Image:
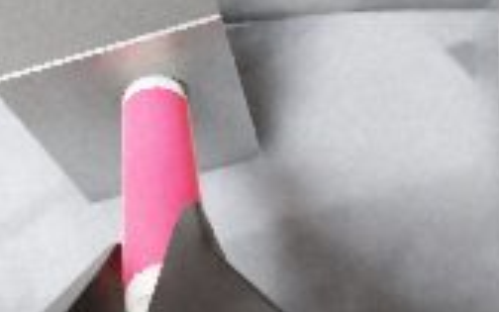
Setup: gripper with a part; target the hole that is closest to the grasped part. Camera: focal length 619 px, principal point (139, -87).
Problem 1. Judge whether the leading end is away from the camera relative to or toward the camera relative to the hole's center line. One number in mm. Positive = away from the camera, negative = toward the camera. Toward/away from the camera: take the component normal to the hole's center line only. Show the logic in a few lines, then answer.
Leading end at (154, 98), hole at (155, 97)
Gap along the axis ≈ 5.1 mm
Pushed straight in, it lands at (151, 82)
Its miss has a component of 15.7 px toward the camera
Scale that way ≈ 1.88 px/mm
Offset = 15.7 / 1.88 = 8.4 mm
So: -8.4
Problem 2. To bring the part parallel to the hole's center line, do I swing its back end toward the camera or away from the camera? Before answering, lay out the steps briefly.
If it were straight, the part would be seen about 60° from end-on
It's seen about 43° from end-on
Its back end leans 60 - 43 = 17° toward the camera, so its leading end points away from the camera
So: Away
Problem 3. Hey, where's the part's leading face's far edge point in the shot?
(157, 121)
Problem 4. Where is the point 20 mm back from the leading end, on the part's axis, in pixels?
(158, 157)
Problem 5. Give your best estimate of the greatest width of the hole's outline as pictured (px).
72
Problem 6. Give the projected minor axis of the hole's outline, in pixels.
38
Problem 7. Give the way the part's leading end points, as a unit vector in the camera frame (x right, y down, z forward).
[-0.03, -0.45, 0.89]
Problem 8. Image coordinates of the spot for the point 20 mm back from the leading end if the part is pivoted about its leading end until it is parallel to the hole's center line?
(167, 169)
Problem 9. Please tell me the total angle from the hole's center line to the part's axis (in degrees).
17
